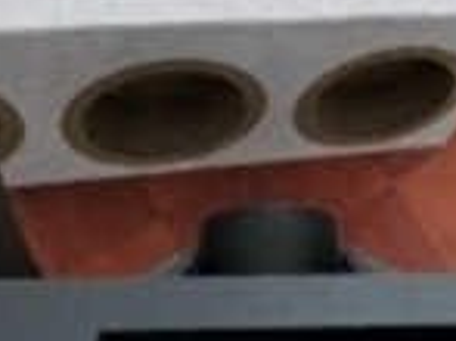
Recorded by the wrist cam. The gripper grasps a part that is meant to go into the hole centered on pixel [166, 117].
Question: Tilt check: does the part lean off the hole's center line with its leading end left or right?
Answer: right
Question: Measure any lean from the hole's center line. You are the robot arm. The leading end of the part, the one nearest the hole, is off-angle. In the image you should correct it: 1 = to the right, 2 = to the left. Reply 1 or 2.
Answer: 2
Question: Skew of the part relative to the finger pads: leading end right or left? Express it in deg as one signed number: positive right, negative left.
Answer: 0
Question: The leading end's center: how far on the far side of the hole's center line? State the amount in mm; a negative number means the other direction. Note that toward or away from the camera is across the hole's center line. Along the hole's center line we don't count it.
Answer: 8.8
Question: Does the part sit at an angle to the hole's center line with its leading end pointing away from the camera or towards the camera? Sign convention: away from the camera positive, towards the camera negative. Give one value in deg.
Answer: -6
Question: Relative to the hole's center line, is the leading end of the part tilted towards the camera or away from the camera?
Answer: towards
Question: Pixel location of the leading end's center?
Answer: [270, 225]
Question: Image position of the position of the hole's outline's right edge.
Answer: [248, 103]
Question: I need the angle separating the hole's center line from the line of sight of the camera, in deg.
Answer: 60°
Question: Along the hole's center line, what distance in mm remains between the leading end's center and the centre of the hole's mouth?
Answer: 23.2 mm
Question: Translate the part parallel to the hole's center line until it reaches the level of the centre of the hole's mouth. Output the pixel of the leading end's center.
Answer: [253, 122]
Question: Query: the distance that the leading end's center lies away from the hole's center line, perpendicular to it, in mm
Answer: 20.2 mm
